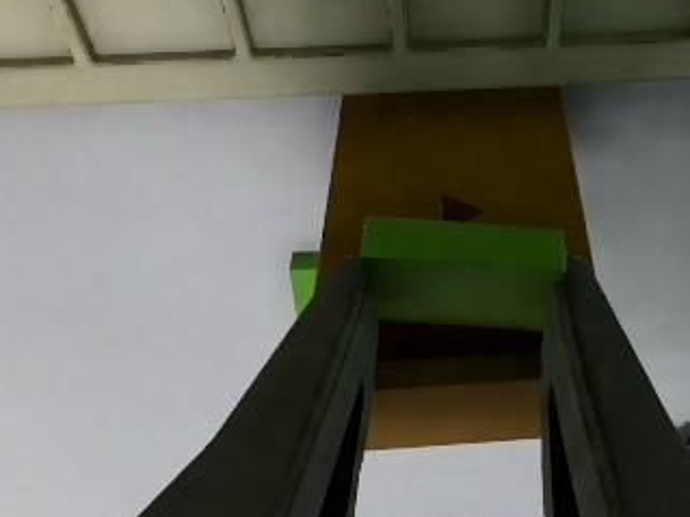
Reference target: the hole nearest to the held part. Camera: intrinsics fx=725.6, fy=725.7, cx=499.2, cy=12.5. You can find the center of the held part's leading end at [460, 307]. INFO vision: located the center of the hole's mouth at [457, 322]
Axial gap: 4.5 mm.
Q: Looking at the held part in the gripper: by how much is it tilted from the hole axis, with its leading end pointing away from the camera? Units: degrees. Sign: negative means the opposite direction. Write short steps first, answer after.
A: If it were straight, the held part would be seen about 30° from end-on
It's seen about 17° from end-on
Its tail end leans 30 - 17 = 13° nearer to the camera, so its leading end points further from the camera
So: +13
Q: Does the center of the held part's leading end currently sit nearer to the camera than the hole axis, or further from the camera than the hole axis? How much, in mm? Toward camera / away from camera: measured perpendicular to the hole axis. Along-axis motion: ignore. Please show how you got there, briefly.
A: Leading end at [460, 307], hole at [457, 322]
Gap along the axis ≈ 4.5 mm
Pushed straight in, it lands at [462, 322]
Its miss has a component of 1.2 px nearer to the camera
Scale that way ≈ 6.2 px/mm
Offset = 1.2 / 6.2 = 0.2 mm
So: 0.2 mm nearer
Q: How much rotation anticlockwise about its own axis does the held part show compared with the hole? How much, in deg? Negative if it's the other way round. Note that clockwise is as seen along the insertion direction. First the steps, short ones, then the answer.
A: Across its leading end, its midline runs from [377, 301] to [544, 313]
Matched to the hole, that would run from [376, 310] to [543, 303]
So it's rolled about 6° clockwise
So: -6
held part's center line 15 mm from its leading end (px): [462, 271]
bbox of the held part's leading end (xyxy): [374, 283, 544, 331]
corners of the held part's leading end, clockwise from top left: [380, 283], [544, 294], [544, 331], [374, 320]
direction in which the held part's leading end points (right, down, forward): [-0.06, 0.63, 0.77]
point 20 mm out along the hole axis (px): [452, 246]
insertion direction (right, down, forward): [0.00, 0.78, 0.62]
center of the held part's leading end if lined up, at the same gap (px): [456, 306]
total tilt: 13 degrees
